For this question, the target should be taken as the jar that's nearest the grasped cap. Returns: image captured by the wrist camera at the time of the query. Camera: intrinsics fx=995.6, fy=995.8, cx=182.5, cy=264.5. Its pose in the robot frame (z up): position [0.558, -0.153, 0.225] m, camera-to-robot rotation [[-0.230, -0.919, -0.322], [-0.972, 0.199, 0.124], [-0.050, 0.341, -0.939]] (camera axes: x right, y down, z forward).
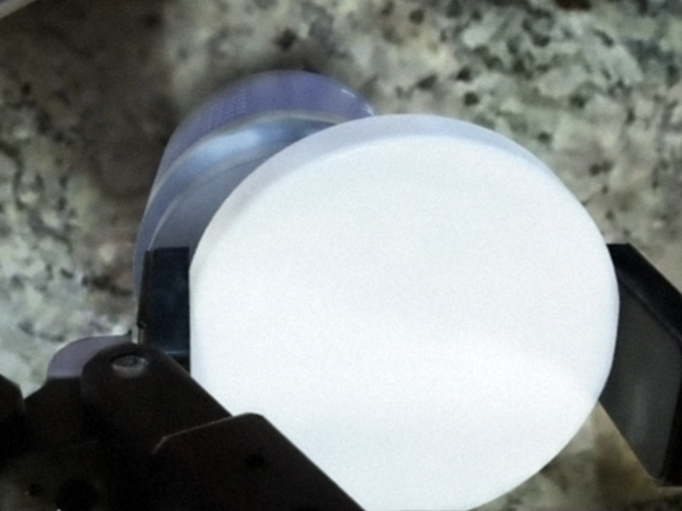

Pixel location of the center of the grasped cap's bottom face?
(387,315)
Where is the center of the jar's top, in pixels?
(293,305)
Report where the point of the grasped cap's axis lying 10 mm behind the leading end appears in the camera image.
(399,343)
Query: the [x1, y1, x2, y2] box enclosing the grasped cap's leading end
[183, 113, 596, 488]
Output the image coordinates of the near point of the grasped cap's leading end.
(343,119)
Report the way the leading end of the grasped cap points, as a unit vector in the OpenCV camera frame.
[0.02, -0.38, 0.93]
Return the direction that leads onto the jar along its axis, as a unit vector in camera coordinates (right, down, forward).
[0.05, -0.34, 0.94]
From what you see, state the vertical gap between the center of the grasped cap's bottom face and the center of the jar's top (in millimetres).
25.6
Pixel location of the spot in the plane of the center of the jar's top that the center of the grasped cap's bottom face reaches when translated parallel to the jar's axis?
(367,261)
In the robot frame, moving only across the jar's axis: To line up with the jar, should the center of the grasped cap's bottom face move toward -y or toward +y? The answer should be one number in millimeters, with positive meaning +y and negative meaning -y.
15.1
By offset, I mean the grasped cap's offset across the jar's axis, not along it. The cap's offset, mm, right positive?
15.3 mm
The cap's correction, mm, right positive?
-15.3 mm
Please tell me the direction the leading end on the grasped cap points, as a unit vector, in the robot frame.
[0.05, 0.02, -1.00]
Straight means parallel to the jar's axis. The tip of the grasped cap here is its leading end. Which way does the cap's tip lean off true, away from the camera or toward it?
Toward
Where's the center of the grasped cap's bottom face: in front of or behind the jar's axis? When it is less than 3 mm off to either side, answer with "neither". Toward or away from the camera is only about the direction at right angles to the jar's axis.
in front
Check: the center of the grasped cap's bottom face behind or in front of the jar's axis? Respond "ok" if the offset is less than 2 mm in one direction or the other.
in front
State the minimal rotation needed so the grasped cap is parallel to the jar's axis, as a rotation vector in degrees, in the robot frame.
[-1, 3, 0]
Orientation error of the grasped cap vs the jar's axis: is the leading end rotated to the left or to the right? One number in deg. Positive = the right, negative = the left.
-1
